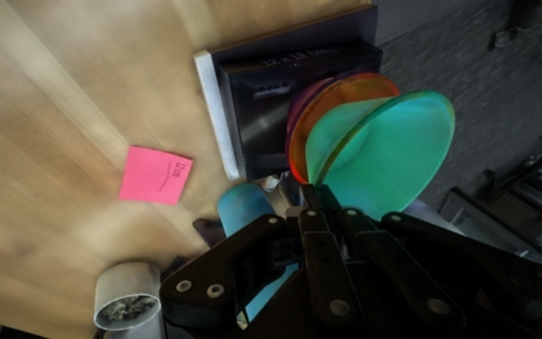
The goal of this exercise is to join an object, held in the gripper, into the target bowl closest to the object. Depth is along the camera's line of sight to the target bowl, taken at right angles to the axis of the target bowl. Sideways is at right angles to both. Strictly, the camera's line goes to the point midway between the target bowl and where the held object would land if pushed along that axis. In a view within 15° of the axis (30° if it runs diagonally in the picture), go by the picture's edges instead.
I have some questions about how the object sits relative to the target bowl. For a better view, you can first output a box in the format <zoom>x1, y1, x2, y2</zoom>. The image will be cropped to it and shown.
<zoom>180, 0, 440, 260</zoom>
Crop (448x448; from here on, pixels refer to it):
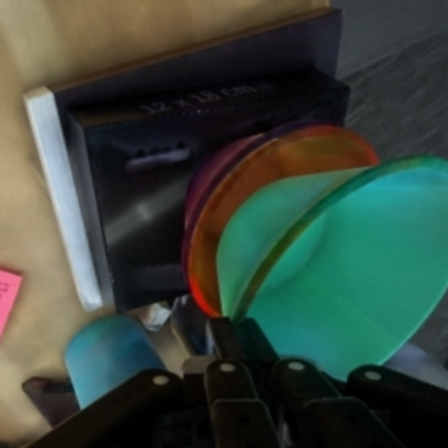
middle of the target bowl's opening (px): x=290, y=239
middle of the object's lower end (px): x=270, y=238
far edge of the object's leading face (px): x=300, y=263
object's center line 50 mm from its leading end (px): x=344, y=295
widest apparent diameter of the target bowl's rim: 218 px
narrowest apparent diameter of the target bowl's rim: 136 px
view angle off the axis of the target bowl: 50°
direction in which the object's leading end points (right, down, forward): [-0.42, -0.55, 0.72]
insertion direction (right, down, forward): [-0.39, -0.58, 0.72]
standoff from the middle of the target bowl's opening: 0.0126 m
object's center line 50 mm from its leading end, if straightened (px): x=339, y=299
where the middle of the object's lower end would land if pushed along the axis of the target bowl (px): x=256, y=226
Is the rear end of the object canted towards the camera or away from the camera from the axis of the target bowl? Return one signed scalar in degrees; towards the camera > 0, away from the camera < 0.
-1
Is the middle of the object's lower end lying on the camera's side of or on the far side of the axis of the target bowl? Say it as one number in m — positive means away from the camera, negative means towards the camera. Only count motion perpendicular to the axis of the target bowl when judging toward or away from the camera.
-0.0262
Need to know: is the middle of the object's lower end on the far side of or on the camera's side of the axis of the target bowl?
camera's side
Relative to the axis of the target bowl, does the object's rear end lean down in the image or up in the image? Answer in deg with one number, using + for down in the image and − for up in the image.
-3
